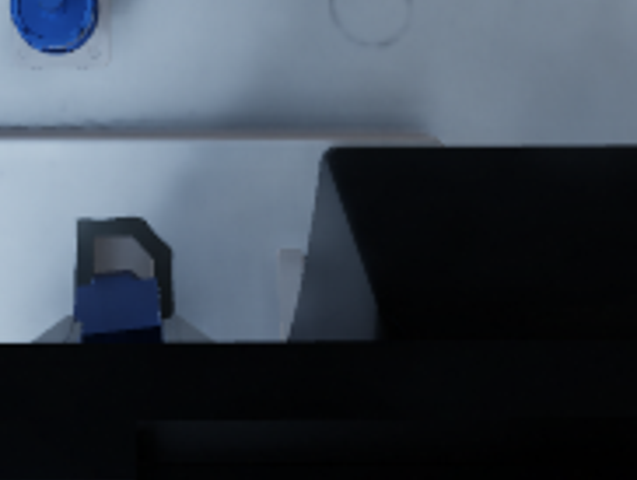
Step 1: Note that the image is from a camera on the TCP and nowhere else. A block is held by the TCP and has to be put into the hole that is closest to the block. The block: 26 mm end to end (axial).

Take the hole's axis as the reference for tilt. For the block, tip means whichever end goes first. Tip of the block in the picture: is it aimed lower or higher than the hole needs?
higher

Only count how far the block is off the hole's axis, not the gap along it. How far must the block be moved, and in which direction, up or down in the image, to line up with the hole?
3 mm up

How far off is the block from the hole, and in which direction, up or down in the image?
3 mm down
